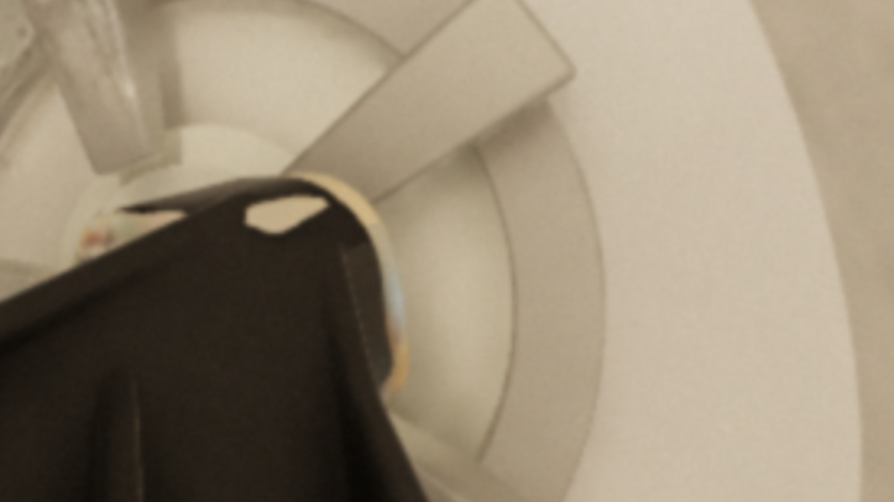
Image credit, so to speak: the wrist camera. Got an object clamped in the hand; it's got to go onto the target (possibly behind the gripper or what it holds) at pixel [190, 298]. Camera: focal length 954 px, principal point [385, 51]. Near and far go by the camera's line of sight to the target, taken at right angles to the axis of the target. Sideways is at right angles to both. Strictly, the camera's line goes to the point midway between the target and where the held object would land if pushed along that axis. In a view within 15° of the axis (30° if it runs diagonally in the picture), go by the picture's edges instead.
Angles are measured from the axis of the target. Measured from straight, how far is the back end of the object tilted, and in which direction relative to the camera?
28°, away from the camera
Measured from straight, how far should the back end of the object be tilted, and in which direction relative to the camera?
28°, toward the camera
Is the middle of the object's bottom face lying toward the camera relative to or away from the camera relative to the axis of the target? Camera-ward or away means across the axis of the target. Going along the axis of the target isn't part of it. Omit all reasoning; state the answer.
Toward
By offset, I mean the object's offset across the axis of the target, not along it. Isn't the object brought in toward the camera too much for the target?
Yes
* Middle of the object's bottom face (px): [319, 286]
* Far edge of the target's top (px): [81, 353]
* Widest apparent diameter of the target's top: 273 px
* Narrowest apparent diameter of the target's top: 245 px
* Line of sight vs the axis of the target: 26°
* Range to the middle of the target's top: 16.1 cm
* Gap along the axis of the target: 25.2 mm
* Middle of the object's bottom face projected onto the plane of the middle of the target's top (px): [366, 258]
